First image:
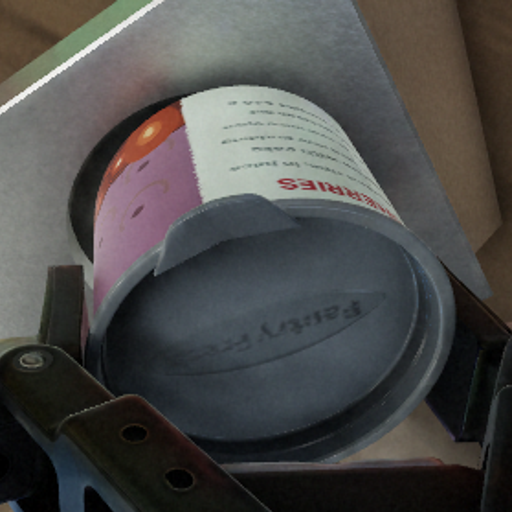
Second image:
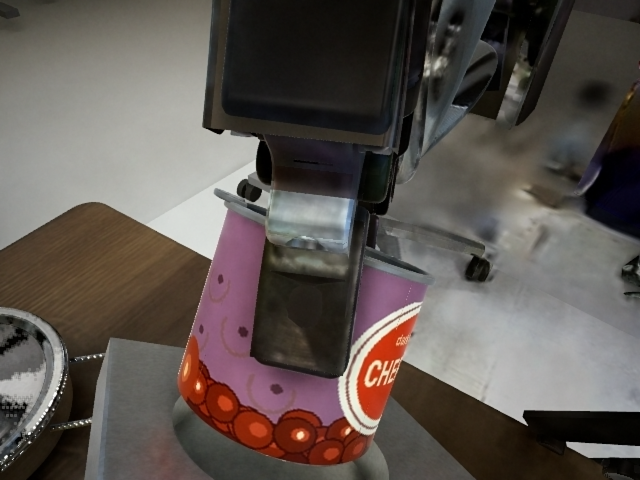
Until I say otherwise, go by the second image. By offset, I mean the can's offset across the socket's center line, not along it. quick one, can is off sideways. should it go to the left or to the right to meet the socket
to the right
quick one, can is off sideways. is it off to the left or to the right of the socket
to the left
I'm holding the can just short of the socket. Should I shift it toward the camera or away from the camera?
I should shift it toward the camera.
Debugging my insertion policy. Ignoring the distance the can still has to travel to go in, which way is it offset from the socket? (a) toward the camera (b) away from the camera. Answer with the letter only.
b
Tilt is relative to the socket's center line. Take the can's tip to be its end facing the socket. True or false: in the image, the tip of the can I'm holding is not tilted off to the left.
False
